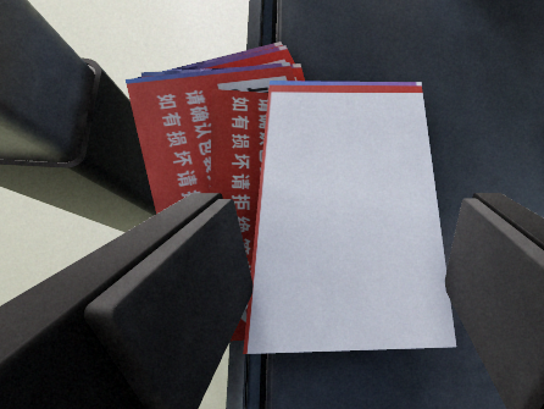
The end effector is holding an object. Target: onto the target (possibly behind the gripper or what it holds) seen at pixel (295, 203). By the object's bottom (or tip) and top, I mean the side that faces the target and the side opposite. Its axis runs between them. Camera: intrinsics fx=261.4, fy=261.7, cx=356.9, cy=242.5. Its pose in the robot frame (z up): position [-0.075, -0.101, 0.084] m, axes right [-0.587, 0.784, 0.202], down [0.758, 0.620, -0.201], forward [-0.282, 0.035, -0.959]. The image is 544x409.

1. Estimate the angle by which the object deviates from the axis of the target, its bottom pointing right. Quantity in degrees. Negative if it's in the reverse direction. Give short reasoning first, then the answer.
Bottom at (348,193)
10 mm back along its center line: (348,175)
If it were straight, that would be at (354,179)
The difference has a component of 6.6 px left
At about 3.64 px/mm, that's 6.6 / 3.64 = 1.8 mm
Its top leans asin(1.8 / 10) = 10° that way, so its bottom points right
Final answer: 10
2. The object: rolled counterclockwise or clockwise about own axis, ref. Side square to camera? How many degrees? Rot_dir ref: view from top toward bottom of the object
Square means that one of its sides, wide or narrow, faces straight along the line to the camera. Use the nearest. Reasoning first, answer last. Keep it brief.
Across its bottom, its midline runs from (258,194) to (435,192)
Square to the camera, that would run from (258,192) to (436,193)
So it's rolled about 1° counterclockwise
Final answer: counterclockwise, 1°
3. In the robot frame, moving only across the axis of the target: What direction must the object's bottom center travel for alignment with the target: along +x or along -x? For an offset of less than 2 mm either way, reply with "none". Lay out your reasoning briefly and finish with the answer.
Move right ≈ -16.1 mm, along [-0.48, 0.88, 0.00]
Move farther from the camera ≈ -2.4 mm, along [-0.88, -0.48, 0.00]
x: -16.1 × -0.48 + -2.4 × -0.88 = 9.8 mm
Final answer: +x
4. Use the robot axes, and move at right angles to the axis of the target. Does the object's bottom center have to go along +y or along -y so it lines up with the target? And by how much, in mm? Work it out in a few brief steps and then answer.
Move right ≈ -16.1 mm, along [-0.48, 0.88, 0.00]
Move farther from the camera ≈ -2.4 mm, along [-0.88, -0.48, 0.00]
y: -16.1 × 0.88 + -2.4 × -0.48 = -13.0 mm
Final answer: -y, 13.0 mm
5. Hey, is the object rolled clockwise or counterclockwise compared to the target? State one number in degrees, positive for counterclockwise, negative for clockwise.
-4
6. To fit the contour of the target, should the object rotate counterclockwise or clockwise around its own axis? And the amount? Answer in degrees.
counterclockwise, 4°
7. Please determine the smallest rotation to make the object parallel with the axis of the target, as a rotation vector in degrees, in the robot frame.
[-11, -1, 0]
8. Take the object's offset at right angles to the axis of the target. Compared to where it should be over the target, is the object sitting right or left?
right
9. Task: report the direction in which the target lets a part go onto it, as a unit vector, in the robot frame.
[0.00, 0.00, -1.00]
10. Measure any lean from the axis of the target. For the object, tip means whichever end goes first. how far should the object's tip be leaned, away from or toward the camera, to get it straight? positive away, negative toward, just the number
+5°
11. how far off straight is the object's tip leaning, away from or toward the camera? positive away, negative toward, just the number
-5°
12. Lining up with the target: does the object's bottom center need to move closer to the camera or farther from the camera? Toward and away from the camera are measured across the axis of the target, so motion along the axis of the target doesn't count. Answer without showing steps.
closer
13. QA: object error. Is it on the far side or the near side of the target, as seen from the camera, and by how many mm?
Far side, 2.4 mm
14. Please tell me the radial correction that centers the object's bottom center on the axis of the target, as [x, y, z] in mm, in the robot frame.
[9.8, -13.0, 0.0]
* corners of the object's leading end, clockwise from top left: (269,81), (421,82), (456,347), (243,354)
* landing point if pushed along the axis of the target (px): (342,206)
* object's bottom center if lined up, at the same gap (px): (294,189)
